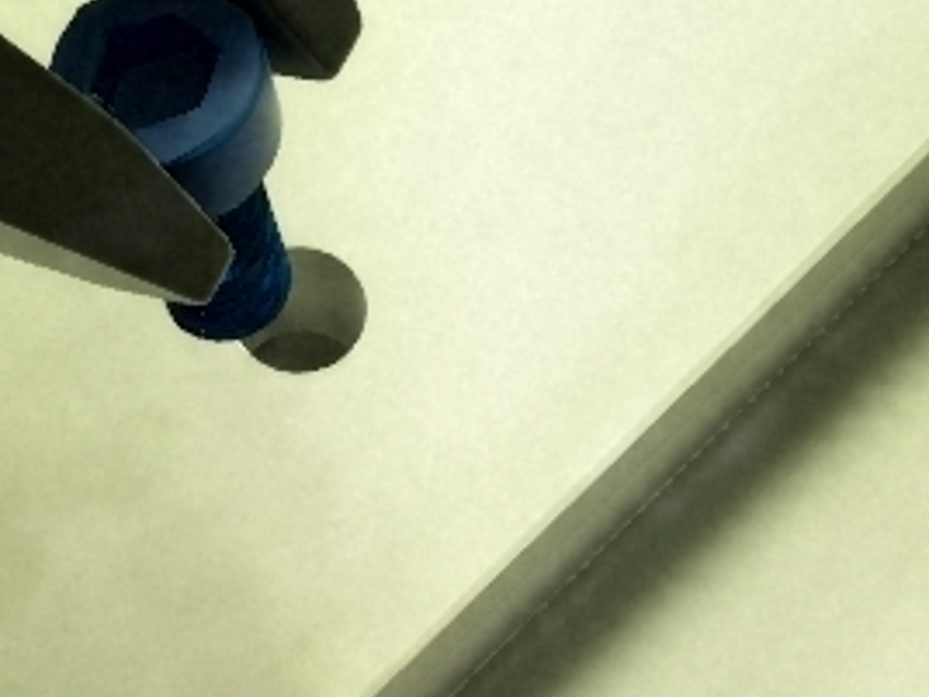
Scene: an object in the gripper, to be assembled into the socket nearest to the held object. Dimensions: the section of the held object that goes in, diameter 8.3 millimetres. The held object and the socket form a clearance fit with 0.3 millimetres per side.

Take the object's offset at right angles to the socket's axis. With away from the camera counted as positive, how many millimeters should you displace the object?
8.4 mm
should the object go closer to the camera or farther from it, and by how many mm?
farther from the camera, 8.4 mm
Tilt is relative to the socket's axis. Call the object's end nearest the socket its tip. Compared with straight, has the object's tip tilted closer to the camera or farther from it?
Closer to the camera.
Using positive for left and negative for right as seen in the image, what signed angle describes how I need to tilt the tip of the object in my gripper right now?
7°
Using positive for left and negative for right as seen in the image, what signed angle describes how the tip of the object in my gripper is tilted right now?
-7°
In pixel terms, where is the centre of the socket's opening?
(298, 309)
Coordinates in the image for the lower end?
(228, 285)
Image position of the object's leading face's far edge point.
(225, 226)
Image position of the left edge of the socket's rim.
(231, 312)
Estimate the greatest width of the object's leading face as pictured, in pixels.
131
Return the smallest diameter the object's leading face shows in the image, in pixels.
116
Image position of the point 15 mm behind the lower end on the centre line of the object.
(190, 174)
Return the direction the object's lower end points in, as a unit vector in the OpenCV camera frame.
[0.10, 0.38, 0.92]
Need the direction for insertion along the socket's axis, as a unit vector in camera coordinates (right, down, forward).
[-0.03, 0.33, 0.94]
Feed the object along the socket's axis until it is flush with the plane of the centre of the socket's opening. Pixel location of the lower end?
(236, 428)
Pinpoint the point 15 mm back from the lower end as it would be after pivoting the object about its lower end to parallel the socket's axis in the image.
(222, 185)
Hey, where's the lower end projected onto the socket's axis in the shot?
(293, 161)
